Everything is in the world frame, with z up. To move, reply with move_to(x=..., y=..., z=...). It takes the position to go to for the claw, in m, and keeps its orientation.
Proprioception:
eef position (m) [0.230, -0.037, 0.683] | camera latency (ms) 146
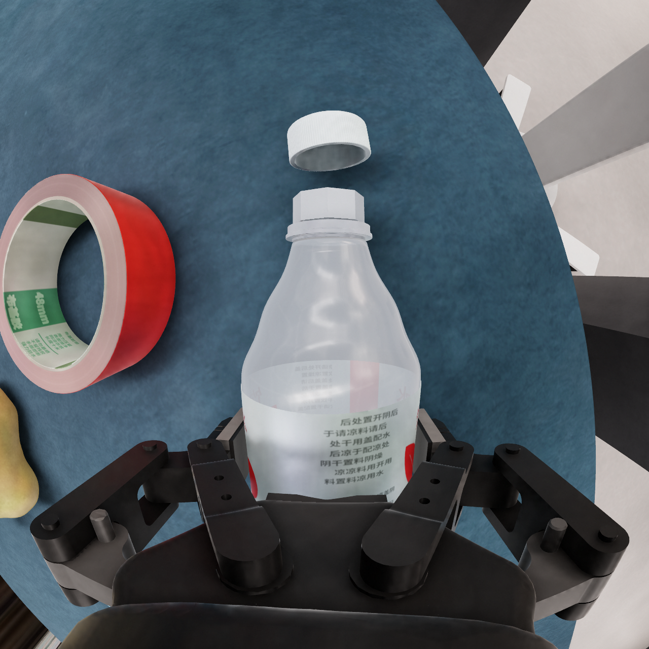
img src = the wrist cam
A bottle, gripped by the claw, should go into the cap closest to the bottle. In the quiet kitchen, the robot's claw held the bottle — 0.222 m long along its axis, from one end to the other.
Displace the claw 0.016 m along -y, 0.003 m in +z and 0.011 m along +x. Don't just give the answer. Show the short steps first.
Now at [0.230, -0.037, 0.683]
Move by [0.011, -0.016, 0.003]
x: 0.230 + 0.011 = 0.241
y: -0.037 - 0.016 = -0.053
z: 0.683 + 0.003 = 0.686
Final answer: move_to(x=0.241, y=-0.053, z=0.686)

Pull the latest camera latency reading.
146 ms
